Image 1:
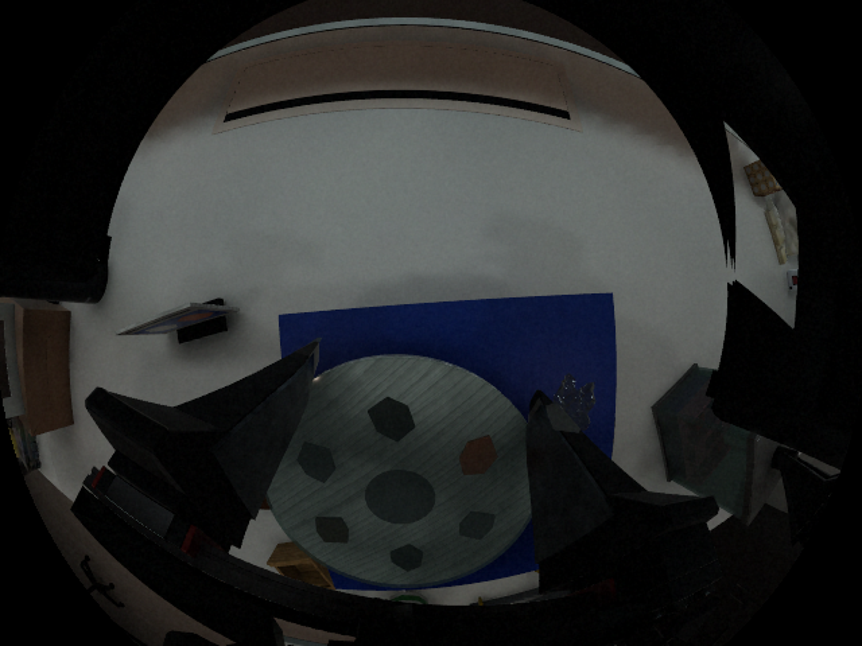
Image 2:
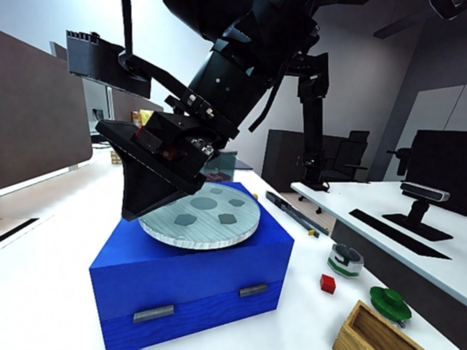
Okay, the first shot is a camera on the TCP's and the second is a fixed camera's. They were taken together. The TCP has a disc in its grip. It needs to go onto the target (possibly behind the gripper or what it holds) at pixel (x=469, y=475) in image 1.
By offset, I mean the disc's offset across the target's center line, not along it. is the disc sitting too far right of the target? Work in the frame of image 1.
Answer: no
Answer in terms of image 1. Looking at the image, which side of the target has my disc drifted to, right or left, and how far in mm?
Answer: Left, 32.6 mm
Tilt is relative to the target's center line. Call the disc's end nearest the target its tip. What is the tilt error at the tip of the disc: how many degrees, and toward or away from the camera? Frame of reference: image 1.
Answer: 3° toward the camera
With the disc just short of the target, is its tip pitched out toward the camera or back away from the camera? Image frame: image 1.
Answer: Out toward the camera
